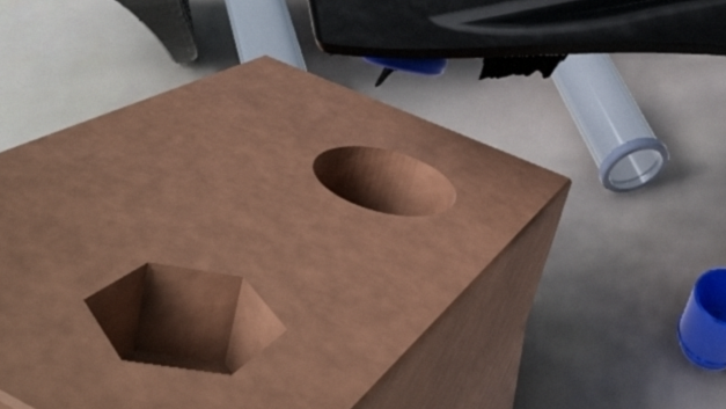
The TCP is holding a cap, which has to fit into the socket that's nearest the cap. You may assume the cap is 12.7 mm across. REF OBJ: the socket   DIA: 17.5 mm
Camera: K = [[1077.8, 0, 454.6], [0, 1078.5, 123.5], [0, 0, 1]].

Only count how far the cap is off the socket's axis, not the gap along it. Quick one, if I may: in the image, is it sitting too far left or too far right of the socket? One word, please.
left
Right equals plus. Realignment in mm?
1.4 mm
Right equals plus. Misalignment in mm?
-1.4 mm
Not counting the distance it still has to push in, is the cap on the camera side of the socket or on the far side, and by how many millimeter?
On the far side, 7.0 mm.
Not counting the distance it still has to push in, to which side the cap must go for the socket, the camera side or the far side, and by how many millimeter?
To the camera side, 7.0 mm.
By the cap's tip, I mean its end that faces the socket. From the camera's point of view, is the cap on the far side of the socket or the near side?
The far side
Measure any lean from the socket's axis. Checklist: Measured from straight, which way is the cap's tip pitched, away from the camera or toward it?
The tip is pitched 14° toward the camera.
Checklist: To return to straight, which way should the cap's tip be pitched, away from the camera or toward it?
The tip should be pitched 14° away from the camera.
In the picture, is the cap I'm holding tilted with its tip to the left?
No
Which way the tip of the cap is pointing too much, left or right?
It points too much to the right.
